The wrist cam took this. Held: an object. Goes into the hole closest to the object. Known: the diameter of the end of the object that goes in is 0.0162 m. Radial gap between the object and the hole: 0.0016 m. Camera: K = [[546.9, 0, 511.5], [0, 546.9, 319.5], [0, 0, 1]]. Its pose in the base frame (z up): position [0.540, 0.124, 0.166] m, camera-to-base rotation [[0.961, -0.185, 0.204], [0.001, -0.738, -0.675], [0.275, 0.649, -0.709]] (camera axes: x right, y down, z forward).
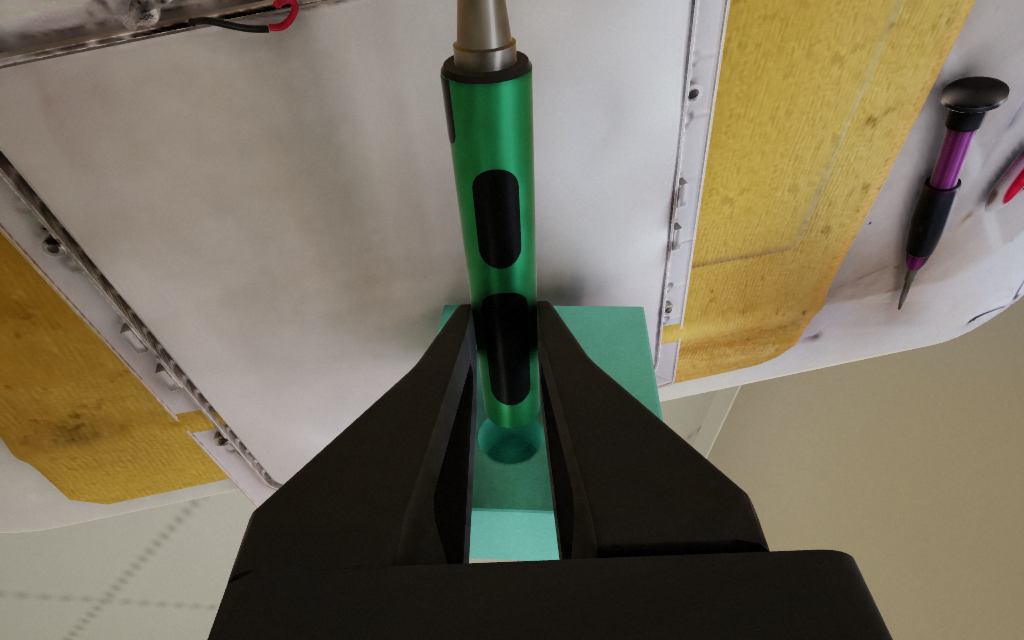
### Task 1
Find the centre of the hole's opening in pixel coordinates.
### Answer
(510, 435)
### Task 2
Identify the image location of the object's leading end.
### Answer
(512, 407)
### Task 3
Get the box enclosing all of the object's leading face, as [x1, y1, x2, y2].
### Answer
[485, 386, 539, 429]
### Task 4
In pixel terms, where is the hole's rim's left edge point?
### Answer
(477, 438)
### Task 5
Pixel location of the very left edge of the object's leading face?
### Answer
(484, 409)
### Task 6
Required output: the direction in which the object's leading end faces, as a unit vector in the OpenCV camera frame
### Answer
[0.05, 0.73, 0.68]
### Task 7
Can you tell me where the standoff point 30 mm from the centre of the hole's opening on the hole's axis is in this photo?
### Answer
(505, 368)
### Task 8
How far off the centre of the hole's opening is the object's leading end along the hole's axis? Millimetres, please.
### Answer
8.9 mm
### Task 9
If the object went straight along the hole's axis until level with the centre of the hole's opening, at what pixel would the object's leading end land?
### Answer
(513, 425)
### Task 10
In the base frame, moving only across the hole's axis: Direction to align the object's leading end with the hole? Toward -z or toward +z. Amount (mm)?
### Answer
3.3 mm +z
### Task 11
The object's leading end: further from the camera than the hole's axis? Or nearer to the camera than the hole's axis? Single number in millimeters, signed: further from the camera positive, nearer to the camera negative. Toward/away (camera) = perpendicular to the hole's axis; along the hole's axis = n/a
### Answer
+3.6
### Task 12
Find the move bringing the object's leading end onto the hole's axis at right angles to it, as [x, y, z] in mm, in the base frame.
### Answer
[-1.9, -0.1, 3.3]
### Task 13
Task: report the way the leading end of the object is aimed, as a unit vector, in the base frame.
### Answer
[0.05, -1.00, 0.01]
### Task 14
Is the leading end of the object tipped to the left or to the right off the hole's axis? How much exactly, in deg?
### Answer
0 degrees
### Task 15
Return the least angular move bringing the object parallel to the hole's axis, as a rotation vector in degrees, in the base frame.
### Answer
[0, 0, 0]
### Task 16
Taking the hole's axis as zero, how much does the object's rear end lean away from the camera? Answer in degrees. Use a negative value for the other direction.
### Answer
0
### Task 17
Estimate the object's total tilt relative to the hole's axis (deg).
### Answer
0
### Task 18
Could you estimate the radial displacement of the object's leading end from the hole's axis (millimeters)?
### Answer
3.8
